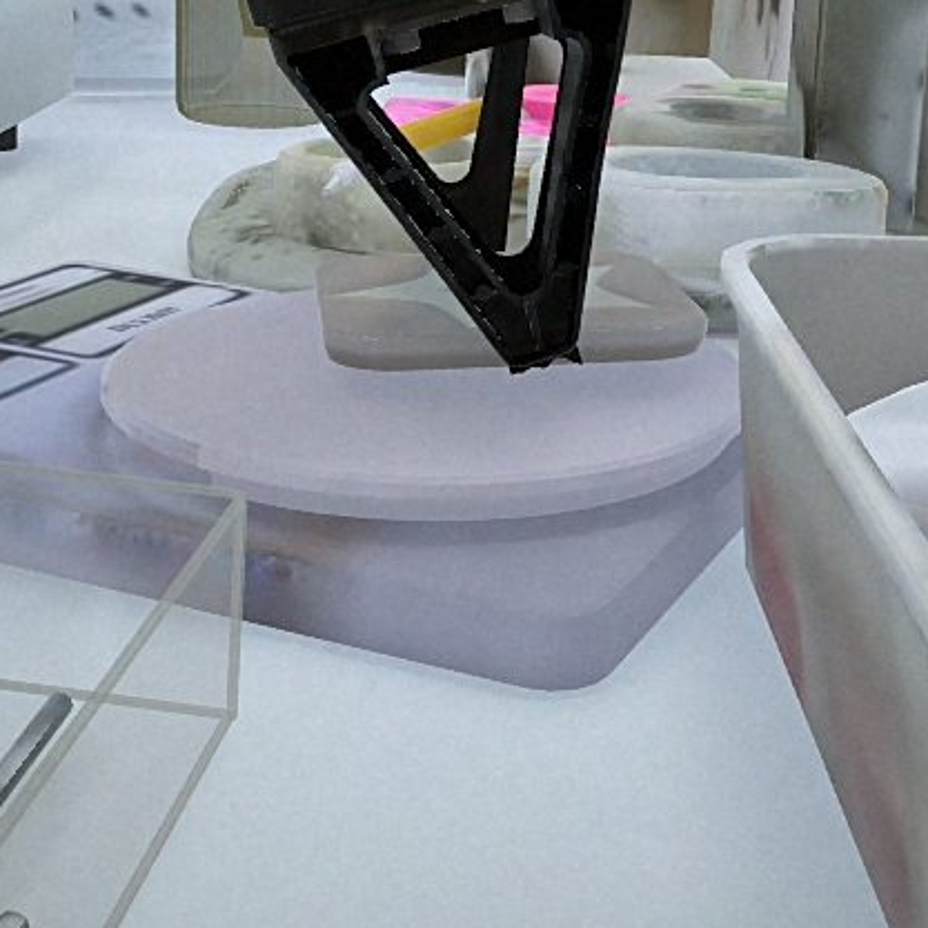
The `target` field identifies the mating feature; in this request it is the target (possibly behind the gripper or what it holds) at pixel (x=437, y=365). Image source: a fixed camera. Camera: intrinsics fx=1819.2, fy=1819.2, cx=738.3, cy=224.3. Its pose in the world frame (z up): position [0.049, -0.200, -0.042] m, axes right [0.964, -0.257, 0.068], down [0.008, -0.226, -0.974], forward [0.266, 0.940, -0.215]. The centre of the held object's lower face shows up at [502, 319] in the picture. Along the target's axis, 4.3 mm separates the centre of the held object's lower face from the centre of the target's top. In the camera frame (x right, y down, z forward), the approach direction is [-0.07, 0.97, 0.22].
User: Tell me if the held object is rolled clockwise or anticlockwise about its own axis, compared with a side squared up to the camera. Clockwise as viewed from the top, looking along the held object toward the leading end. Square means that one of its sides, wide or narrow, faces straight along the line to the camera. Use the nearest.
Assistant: anticlockwise
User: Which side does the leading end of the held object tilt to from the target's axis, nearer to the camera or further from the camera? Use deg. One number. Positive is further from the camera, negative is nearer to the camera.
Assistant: -2
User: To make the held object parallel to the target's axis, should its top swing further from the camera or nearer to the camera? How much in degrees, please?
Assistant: nearer, 2 degrees
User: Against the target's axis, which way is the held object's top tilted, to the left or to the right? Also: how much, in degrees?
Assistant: left, 2 degrees
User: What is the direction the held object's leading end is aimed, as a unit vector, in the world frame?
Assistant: [0.03, -0.04, -1.00]
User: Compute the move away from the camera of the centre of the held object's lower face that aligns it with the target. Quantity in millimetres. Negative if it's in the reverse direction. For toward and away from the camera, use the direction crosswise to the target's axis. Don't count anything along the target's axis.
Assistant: -19.1
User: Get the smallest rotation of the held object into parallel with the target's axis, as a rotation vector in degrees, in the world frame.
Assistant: [2, 2, 0]
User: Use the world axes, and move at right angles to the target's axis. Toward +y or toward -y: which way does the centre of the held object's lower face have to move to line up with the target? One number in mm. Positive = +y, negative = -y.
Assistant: -17.3
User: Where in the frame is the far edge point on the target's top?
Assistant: [445, 283]
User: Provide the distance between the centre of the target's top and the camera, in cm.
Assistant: 36.5 cm
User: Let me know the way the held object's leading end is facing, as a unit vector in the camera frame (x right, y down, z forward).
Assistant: [-0.03, 0.98, 0.18]
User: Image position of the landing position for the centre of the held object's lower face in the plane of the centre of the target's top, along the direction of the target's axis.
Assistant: [501, 339]
